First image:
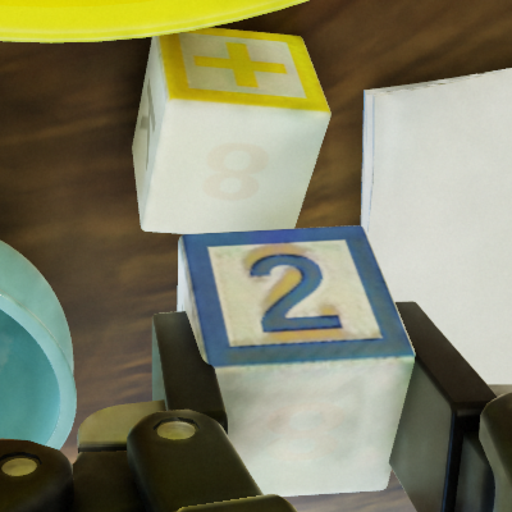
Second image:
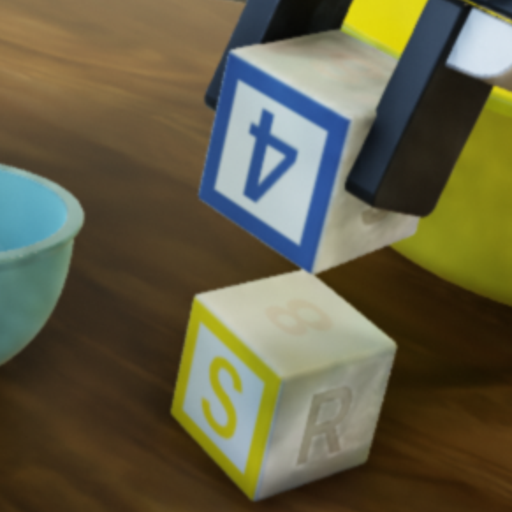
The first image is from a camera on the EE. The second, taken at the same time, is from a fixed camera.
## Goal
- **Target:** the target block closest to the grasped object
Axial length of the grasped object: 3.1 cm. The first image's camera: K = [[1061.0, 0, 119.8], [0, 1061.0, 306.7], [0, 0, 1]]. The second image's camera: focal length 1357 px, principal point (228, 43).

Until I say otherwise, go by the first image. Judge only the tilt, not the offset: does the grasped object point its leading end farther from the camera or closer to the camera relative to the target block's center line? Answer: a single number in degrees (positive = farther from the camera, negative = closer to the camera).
0
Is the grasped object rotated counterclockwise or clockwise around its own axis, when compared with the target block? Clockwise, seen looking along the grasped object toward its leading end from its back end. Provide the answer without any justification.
Counterclockwise
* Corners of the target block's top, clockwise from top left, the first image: (166, 97), (334, 112), (292, 244), (140, 233)
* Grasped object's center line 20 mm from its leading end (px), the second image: (329, 121)
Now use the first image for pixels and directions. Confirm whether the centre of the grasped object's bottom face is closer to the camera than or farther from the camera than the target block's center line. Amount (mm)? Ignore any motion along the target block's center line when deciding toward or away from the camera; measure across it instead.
7.0 mm farther
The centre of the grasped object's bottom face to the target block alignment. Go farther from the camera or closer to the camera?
Closer
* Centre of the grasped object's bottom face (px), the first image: (265, 297)
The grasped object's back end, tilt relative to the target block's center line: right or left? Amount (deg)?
1 deg right
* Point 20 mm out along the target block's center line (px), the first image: (249, 245)
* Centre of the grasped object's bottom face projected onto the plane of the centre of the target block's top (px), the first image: (242, 204)
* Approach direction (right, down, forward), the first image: [-0.06, -0.68, 0.73]
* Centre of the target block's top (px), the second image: (295, 318)
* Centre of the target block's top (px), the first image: (233, 175)
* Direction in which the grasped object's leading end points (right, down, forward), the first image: [-0.07, -0.67, 0.74]
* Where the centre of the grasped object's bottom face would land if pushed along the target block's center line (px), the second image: (280, 333)
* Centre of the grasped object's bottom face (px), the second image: (306, 217)
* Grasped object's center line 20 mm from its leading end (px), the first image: (287, 383)
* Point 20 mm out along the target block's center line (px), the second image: (315, 230)
